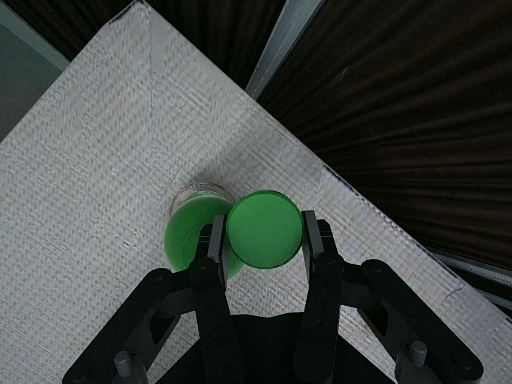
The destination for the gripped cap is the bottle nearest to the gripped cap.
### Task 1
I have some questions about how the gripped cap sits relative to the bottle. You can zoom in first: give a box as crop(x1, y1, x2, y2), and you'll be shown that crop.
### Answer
crop(130, 90, 410, 370)
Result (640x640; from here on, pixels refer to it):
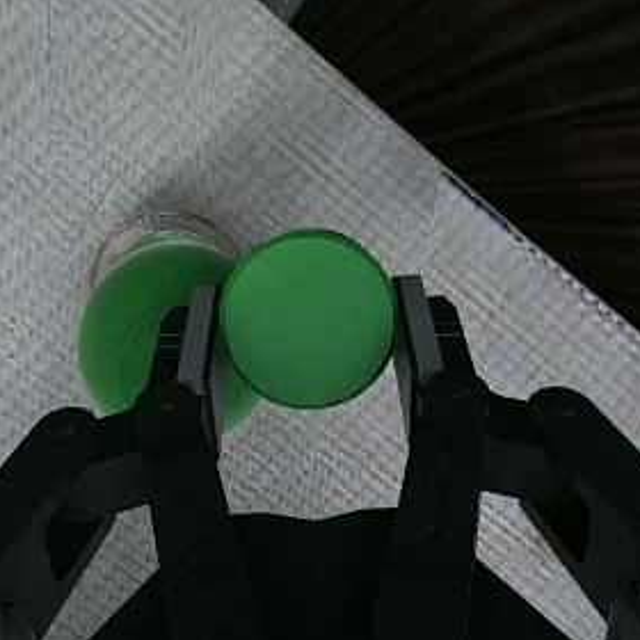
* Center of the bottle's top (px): (183, 375)
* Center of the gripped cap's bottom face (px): (308, 310)
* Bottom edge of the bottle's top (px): (183, 437)
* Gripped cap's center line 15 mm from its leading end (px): (308, 319)
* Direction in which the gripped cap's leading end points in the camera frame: [0.02, -0.05, 1.00]
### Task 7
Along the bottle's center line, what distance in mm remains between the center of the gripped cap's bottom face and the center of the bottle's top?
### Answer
Hard to tell when looking along the axis: about 19 to 44 mm. A look from the side would settle it.
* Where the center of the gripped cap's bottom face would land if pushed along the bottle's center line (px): (292, 298)
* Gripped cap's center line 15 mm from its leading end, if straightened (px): (320, 318)
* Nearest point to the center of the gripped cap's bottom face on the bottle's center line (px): (186, 397)
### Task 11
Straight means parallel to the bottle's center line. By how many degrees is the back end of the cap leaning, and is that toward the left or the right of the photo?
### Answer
9°, toward the left.
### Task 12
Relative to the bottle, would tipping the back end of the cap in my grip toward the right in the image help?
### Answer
Yes
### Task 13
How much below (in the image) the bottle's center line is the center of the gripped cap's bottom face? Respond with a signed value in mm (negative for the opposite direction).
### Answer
-19.9
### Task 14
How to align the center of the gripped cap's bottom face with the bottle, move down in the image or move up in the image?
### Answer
Down
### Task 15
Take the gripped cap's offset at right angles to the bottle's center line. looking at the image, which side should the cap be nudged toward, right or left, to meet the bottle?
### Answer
left
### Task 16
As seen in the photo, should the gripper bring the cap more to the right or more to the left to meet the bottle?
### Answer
It should bring it more to the left.
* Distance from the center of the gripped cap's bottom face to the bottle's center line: 35.3 mm
